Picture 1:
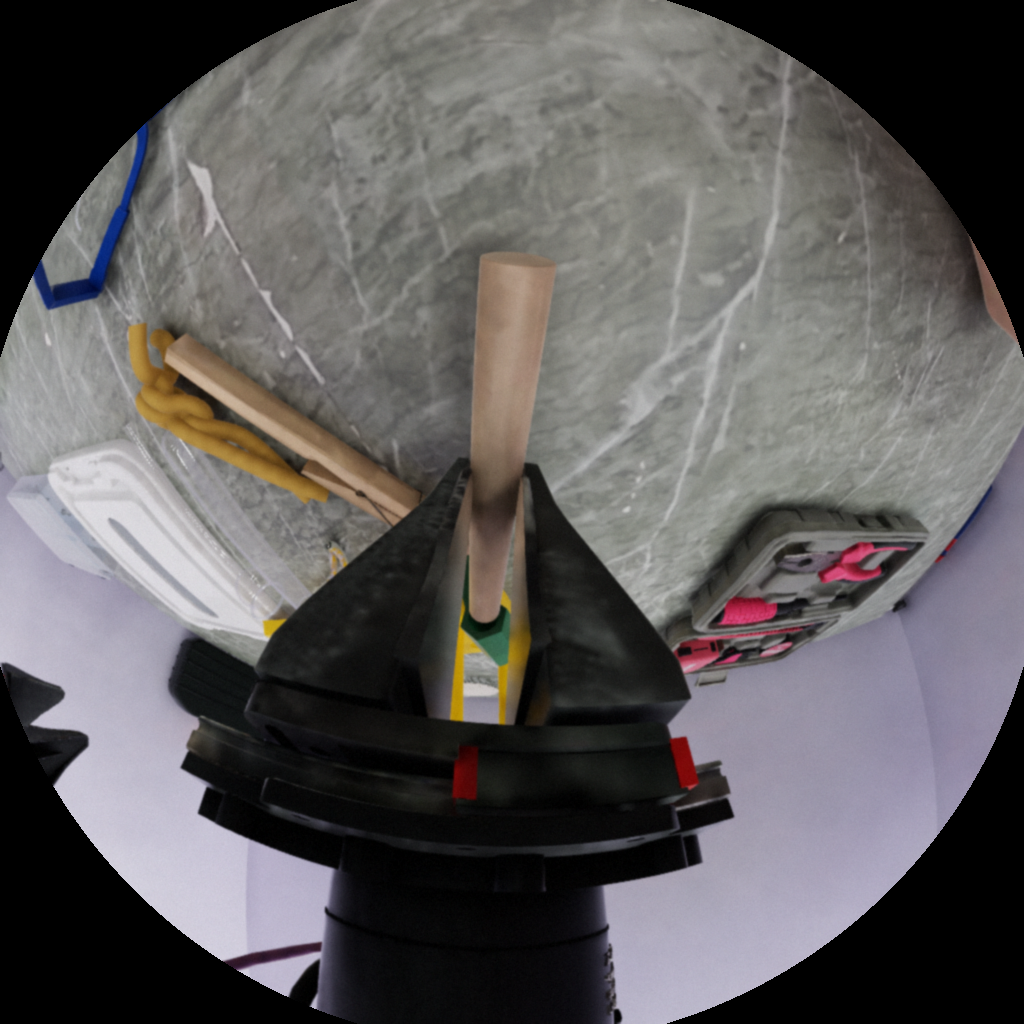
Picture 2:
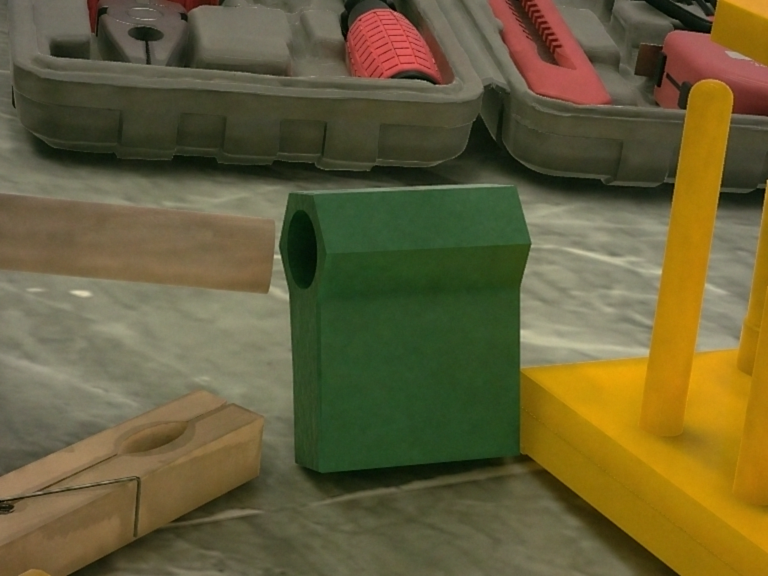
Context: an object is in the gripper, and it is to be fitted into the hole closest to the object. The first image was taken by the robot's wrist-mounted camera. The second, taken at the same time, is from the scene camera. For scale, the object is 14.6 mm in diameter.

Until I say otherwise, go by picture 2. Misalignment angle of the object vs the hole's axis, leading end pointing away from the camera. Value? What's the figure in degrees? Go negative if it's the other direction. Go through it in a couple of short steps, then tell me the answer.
If it were straight, the object would be seen about 69° from end-on
It's seen about 86° from end-on
Its rear end leans 86 - 69 = 17° away from the camera, so its leading end points towards the camera
=> -17
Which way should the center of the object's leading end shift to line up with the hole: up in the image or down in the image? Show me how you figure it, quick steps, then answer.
Leading end at [270, 256], hole at [302, 249]
Gap along the axis ≈ 5.4 mm
Pushed straight in, it lands at [297, 255]
Its miss has a component of 5.3 px down in the image
Scale that way ≈ 5.17 px/mm
Offset = 5.3 / 5.17 = 1.0 mm
=> up
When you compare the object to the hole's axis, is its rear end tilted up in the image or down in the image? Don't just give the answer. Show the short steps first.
Leading end at [270, 256]
30 mm back along its center line: [115, 242]
If it were straight, that would be at [122, 264]
The difference has a component of 22.3 px up in the image
At about 5.27 px/mm, that's 22.3 / 5.27 = 4.2 mm
Its rear end leans asin(4.2 / 30) = 8° that way, so its leading end points down in the image
=> up
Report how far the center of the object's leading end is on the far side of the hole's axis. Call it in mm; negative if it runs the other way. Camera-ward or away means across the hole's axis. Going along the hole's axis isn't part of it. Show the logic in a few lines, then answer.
Picture 2: leading end at [270, 256], hole at [302, 249]
Picture 1: leading end at [484, 609], hole at [483, 617]
Let g be the gap along the axis, d the offset away from picture 2's camera, and s the offset downward in picture 2
s ≈ 1.0 mm
In picture 2 it looks 6.1 mm out along the axis: 0.93 g + 0.37 d = 6.1
In picture 1 it looks 2.9 mm across the axis (right is positive): 0.98 d + 0.19 s = 2.9
Solving: g = 5.5 mm, d = 2.8 mm
=> 2.8
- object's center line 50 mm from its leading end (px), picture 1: [489, 552]
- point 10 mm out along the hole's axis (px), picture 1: [477, 609]
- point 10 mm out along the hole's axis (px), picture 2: [253, 252]
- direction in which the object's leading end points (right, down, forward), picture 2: [0.99, 0.09, 0.12]
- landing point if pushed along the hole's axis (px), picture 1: [487, 613]
